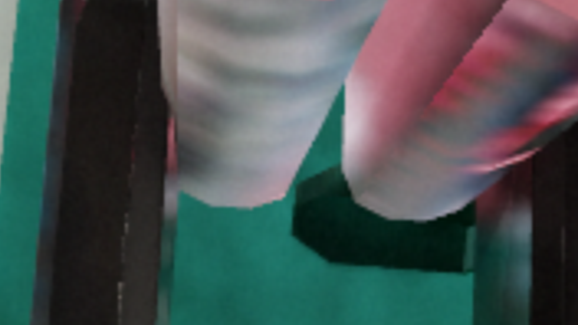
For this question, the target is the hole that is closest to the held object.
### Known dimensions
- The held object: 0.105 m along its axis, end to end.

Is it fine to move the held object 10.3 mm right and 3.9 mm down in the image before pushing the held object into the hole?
Yes. It's already straight, so go ahead.
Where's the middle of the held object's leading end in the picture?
[300, 177]
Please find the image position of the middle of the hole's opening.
[404, 218]
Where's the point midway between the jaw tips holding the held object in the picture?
[342, 68]
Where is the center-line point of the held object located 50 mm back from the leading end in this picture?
[349, 82]
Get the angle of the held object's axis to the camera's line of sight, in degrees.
8°
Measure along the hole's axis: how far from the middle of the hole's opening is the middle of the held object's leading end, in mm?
Can't tell exactly from nearly end-on: about 0 to 9 mm. A look from the side would settle it.
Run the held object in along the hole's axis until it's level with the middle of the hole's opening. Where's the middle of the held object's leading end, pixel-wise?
[300, 178]
